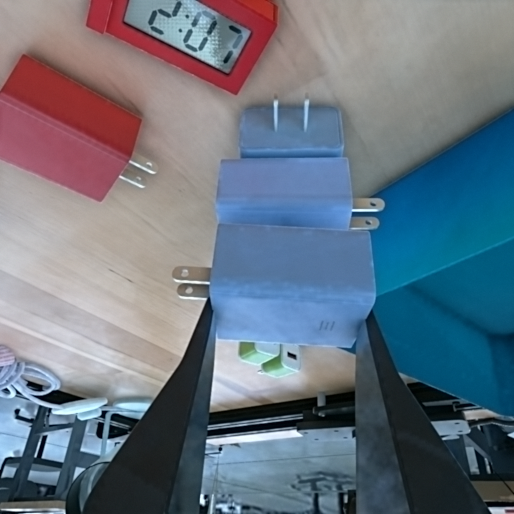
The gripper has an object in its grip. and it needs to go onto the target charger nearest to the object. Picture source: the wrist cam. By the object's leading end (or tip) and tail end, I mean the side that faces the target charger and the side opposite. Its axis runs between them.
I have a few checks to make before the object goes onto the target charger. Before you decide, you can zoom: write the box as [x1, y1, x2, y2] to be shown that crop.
[180, 70, 500, 390]
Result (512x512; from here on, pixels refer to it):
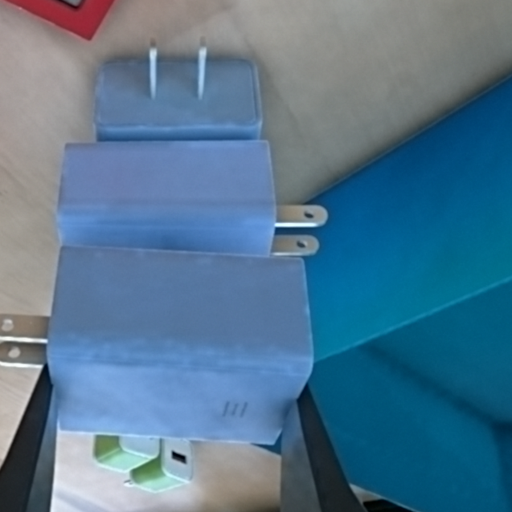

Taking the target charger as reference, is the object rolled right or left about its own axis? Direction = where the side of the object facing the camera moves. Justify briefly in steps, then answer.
Across its leading end, its midline runs from (66, 293) to (282, 305)
Matched to the target charger, that would run from (67, 297) to (283, 301)
So it's rolled about 4° right
So: Right

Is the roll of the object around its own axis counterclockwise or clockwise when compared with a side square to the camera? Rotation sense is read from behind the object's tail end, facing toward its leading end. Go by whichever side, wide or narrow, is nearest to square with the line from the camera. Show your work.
Across its leading end, its midline runs from (66, 293) to (282, 305)
Square to the camera, that would run from (67, 297) to (283, 301)
So it's rolled about 4° clockwise
So: Clockwise

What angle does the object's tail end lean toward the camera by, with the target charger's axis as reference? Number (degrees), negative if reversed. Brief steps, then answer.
If it were straight, the object would be seen about 56° from end-on
It's seen about 56° from end-on
Its tail end leans 56 - 56 = 0°
So: 0

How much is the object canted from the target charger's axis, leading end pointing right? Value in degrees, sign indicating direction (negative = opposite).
+1

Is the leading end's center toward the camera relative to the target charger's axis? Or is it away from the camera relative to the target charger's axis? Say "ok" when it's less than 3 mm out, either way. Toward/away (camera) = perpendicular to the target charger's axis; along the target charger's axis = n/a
Toward

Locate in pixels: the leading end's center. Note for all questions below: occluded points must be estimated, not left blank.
(174, 299)

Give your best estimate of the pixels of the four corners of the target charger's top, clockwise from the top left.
(54, 221), (277, 220), (258, 315), (73, 314)

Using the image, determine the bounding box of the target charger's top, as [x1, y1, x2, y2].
[54, 220, 277, 315]

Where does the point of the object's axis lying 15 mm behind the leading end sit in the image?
(173, 352)

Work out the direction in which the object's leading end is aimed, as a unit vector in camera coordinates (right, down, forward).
[0.06, -0.83, 0.55]

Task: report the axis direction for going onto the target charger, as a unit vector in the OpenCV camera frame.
[0.04, -0.83, 0.56]

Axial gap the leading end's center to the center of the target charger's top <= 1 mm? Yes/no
No

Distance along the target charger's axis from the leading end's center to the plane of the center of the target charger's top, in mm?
13.7 mm

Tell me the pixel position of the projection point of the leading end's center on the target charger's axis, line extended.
(164, 315)

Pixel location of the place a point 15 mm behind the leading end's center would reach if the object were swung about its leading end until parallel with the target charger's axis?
(174, 351)

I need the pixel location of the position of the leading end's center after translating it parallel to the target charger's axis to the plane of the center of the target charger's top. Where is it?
(174, 255)

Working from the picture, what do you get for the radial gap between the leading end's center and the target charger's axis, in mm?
7.8
